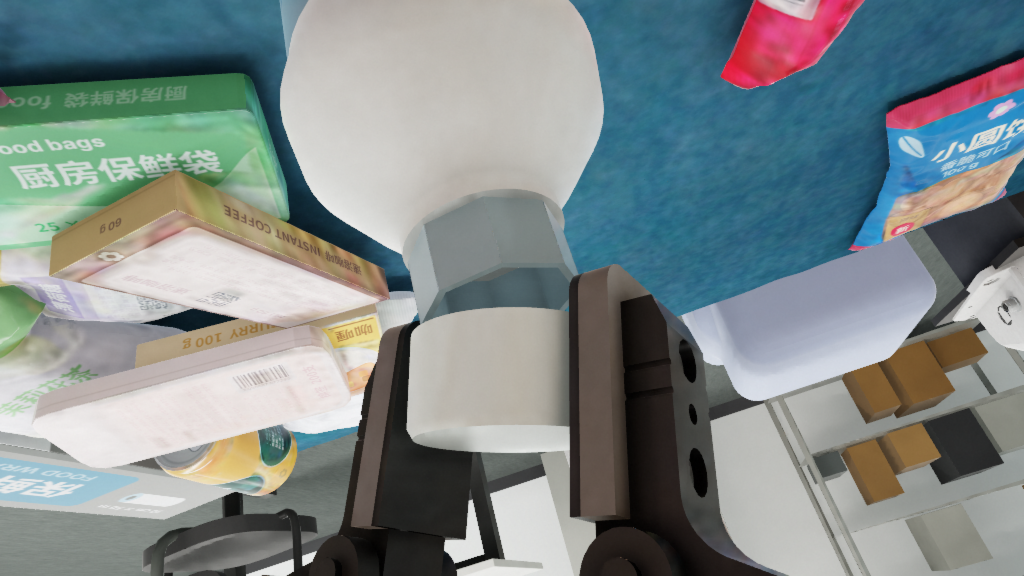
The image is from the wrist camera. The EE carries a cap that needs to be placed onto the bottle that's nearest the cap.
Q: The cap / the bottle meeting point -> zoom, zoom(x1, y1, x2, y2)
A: zoom(360, 190, 650, 480)
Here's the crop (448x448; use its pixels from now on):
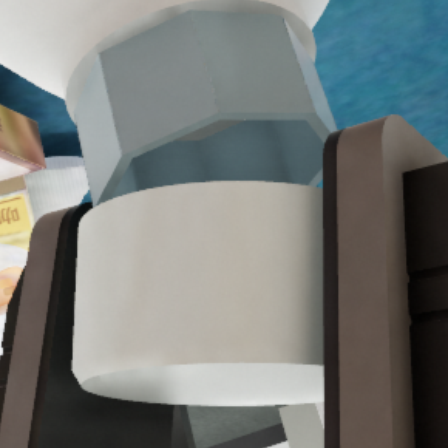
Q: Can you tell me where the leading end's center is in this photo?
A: (236, 233)
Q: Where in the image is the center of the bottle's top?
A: (221, 180)
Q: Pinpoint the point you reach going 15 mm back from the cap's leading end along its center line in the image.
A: (236, 364)
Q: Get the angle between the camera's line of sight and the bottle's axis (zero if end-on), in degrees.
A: 63°
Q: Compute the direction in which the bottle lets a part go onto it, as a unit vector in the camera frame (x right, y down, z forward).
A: [-0.25, -0.84, 0.48]
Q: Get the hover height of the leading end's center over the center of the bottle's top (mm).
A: 6.7 mm
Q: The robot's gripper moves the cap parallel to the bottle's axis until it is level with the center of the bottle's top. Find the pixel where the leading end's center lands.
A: (222, 183)
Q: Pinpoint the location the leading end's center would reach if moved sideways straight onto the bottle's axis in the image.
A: (235, 230)
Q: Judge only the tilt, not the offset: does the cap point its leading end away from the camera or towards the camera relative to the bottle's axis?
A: Towards
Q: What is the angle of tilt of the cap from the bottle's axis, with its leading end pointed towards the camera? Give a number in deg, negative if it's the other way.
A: 7
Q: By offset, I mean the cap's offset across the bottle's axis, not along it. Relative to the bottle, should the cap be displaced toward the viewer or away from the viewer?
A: Toward the viewer
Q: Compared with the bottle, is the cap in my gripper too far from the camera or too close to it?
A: It's too far from the camera.
